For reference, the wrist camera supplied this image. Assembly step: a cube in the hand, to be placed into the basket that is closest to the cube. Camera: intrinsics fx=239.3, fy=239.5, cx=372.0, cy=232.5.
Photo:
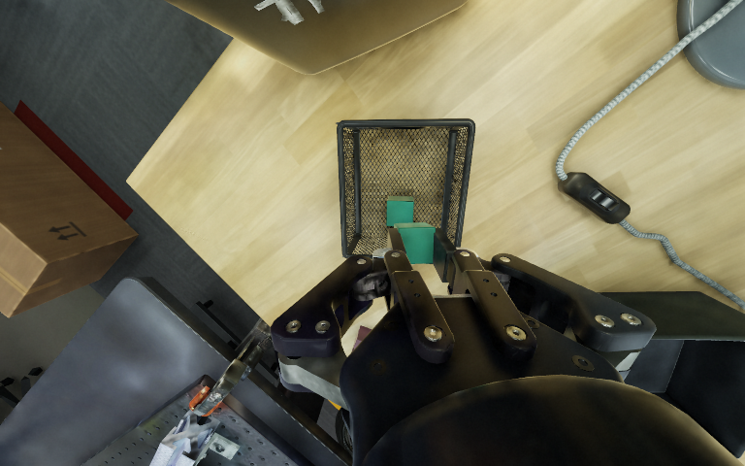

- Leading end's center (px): (409, 238)
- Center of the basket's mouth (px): (400, 197)
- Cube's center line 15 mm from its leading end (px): (413, 243)
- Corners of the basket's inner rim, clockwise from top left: (341, 126), (469, 124), (453, 260), (346, 255)
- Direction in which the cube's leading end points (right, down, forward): [-0.03, -0.18, 0.98]

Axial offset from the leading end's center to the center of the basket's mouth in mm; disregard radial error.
Hard to tell when looking along the axis: probably 0 to 20 mm. A look from the side would settle it.
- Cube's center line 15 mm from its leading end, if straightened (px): (409, 246)
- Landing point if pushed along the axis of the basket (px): (409, 234)
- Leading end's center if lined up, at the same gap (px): (400, 200)

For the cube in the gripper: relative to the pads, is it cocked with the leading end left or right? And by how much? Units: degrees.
0°

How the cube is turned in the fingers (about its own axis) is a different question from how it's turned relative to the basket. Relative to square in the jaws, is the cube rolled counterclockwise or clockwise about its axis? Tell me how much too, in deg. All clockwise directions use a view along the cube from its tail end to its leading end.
0°

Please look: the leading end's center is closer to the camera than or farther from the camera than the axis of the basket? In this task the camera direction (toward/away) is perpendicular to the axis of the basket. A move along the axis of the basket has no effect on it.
Farther

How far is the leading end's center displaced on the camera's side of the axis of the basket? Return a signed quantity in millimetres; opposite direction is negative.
-30.5

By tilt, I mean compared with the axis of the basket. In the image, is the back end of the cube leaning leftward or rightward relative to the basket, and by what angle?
Rightward, 9°

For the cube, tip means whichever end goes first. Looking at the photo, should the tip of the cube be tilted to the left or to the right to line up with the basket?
To the right.

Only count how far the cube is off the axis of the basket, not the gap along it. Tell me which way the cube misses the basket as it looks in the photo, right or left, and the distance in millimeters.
Right, 7.1 millimeters

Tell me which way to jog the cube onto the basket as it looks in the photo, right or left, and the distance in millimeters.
Left, 7.1 millimeters

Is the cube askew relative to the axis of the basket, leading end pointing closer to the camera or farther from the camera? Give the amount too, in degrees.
9° farther

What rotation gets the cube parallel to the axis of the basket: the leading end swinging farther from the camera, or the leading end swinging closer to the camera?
Closer
